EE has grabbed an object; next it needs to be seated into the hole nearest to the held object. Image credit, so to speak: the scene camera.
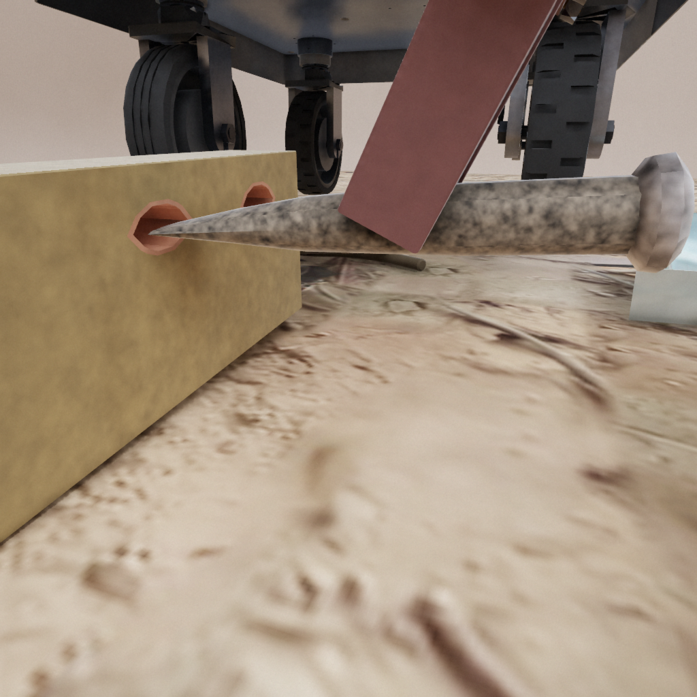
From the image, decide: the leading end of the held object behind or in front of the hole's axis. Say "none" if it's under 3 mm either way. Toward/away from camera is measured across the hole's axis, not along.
none
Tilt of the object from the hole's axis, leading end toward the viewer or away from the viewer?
Toward
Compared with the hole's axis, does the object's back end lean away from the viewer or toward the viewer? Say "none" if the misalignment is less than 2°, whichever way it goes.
Away
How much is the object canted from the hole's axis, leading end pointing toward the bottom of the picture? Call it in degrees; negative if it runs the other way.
4
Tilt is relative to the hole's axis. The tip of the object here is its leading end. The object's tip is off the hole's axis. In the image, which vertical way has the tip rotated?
Down
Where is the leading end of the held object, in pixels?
(171, 227)
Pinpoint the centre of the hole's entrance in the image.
(162, 227)
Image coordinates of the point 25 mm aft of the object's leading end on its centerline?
(251, 225)
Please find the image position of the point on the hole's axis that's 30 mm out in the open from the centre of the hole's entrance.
(255, 232)
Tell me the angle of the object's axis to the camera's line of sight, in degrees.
57°
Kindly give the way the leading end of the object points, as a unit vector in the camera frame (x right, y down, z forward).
[-0.97, -0.03, 0.25]
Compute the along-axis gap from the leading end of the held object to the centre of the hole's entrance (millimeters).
3.1 mm
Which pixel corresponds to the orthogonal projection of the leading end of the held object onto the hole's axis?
(171, 227)
